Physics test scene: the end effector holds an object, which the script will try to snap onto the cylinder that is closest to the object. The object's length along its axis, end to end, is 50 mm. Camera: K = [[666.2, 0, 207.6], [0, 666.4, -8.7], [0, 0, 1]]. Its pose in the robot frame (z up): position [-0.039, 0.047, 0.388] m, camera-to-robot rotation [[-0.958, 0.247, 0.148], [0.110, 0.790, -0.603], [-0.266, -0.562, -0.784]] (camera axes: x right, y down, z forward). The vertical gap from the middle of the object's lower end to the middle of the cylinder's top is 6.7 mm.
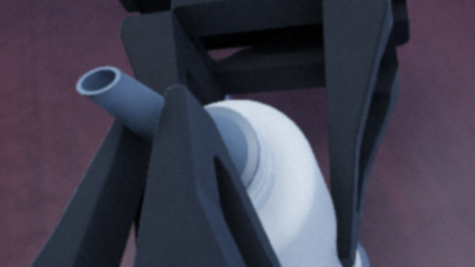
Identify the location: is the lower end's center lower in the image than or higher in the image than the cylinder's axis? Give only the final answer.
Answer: Lower
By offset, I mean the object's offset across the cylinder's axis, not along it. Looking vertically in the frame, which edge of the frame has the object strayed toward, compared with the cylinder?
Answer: The bottom edge
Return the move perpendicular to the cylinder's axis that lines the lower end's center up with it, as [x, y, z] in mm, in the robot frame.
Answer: [1.4, -3.4, 0.0]
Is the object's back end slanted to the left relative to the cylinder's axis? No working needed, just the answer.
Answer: Yes
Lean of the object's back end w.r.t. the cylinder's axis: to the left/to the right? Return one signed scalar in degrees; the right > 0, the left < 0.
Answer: -8
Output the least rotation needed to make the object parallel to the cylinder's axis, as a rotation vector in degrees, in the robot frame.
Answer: [4, -9, 0]
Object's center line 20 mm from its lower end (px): (171, 129)
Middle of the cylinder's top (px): (211, 154)
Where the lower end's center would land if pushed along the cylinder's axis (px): (219, 167)
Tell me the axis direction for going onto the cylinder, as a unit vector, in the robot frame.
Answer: [0.00, 0.00, -1.00]
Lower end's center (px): (211, 156)
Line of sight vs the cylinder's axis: 26 degrees
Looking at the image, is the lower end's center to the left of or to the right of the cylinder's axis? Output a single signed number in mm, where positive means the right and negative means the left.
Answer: 1.8
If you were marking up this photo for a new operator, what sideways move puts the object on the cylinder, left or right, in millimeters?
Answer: Left, 1.8 mm
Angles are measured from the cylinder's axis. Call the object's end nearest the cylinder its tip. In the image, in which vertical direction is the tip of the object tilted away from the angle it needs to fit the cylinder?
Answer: Up
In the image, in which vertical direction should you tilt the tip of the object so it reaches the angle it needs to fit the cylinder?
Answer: Down
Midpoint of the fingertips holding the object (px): (166, 111)
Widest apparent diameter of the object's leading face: 104 px
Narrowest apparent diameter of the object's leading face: 91 px
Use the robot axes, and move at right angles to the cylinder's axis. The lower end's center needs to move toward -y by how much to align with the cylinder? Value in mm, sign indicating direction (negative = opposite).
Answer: 3.4
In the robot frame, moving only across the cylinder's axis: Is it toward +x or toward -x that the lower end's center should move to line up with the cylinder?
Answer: +x
